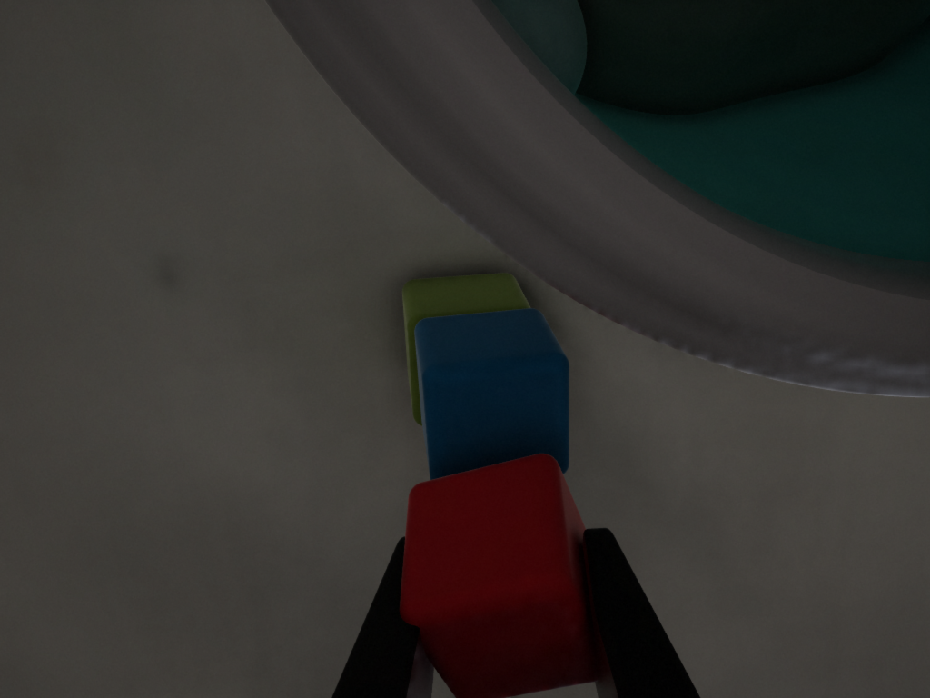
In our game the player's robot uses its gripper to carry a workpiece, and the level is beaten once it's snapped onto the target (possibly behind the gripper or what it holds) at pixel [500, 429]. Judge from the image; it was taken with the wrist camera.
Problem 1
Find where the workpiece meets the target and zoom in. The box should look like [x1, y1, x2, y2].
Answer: [280, 278, 700, 698]
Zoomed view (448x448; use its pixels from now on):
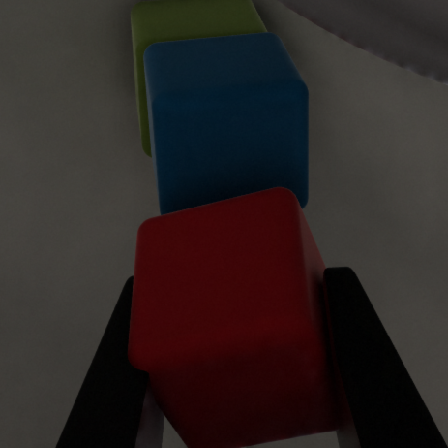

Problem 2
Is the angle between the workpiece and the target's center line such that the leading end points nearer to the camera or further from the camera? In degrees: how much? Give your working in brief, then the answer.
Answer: Leading end at [238, 250]
20 mm back along its center line: [242, 362]
If it were straight, that would be at [261, 336]
The difference has a component of 22.8 px further from the camera
At about 5.57 px/mm, that's 22.8 / 5.57 = 4.1 mm
Its back end leans asin(4.1 / 20) = 12° that way, so its leading end points nearer to the camera
Final answer: Nearer, 12 deg

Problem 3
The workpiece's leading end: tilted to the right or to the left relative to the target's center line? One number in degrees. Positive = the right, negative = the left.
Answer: 10

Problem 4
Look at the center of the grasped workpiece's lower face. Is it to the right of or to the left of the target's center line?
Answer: Left

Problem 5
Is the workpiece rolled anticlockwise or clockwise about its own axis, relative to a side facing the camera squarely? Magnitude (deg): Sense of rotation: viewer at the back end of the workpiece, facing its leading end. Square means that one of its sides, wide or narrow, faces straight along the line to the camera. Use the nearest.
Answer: Anticlockwise, 17 deg

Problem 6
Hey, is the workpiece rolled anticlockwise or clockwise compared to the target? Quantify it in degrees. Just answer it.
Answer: Anticlockwise, 18 deg

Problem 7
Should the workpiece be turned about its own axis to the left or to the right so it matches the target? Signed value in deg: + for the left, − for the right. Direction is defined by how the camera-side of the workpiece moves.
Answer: -18

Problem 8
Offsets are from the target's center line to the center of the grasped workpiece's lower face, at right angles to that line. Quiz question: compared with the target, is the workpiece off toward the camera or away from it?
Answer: Away from it

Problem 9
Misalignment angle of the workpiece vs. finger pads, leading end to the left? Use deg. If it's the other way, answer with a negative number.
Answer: 0

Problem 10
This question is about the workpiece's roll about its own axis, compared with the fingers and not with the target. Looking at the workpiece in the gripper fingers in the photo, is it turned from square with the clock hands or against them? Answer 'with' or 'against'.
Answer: against

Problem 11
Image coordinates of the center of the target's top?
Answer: [235, 161]

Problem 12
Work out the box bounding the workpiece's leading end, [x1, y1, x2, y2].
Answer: [135, 177, 333, 313]

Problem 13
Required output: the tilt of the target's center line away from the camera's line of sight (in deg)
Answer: 31 deg

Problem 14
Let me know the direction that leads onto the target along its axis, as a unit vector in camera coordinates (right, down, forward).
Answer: [-0.12, -0.41, 0.90]

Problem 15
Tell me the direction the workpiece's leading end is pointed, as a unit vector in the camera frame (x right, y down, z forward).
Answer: [0.01, -0.62, 0.78]

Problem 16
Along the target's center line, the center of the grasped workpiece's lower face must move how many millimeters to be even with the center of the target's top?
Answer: 14.0 mm

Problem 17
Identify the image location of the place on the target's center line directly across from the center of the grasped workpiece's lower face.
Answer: [249, 206]

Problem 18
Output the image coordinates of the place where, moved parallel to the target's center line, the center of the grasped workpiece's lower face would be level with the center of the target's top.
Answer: [225, 202]
